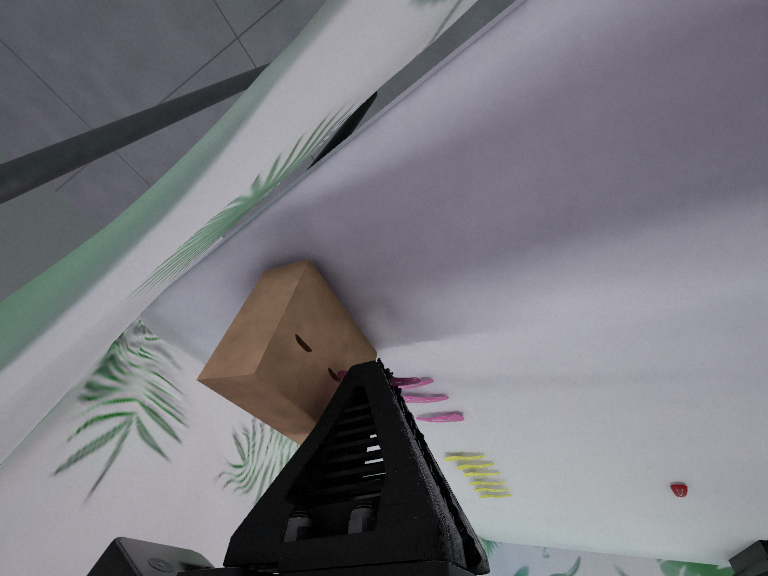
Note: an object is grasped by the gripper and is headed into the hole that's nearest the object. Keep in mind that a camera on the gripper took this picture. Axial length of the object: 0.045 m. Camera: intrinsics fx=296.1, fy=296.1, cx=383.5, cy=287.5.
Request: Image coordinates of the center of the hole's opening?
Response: (334, 376)
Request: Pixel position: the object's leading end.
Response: (338, 376)
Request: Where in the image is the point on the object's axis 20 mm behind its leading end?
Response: (372, 379)
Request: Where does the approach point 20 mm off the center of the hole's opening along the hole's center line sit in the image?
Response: (368, 373)
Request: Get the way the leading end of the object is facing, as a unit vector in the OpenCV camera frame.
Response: [-0.88, 0.08, 0.47]
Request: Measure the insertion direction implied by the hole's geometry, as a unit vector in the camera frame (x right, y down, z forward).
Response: [-0.91, 0.18, 0.36]
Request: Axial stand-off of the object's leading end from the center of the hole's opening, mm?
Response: 3.9 mm
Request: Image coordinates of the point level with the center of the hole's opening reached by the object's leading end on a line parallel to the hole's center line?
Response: (332, 377)
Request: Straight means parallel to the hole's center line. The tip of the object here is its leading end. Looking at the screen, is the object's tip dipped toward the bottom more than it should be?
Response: No
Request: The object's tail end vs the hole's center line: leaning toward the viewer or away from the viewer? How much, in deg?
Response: 5° toward
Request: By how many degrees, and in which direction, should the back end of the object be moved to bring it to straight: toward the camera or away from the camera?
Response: 5°, away from the camera
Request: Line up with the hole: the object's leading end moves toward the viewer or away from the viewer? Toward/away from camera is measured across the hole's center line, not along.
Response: away
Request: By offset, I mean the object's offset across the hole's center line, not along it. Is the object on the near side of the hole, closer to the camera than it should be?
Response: Yes
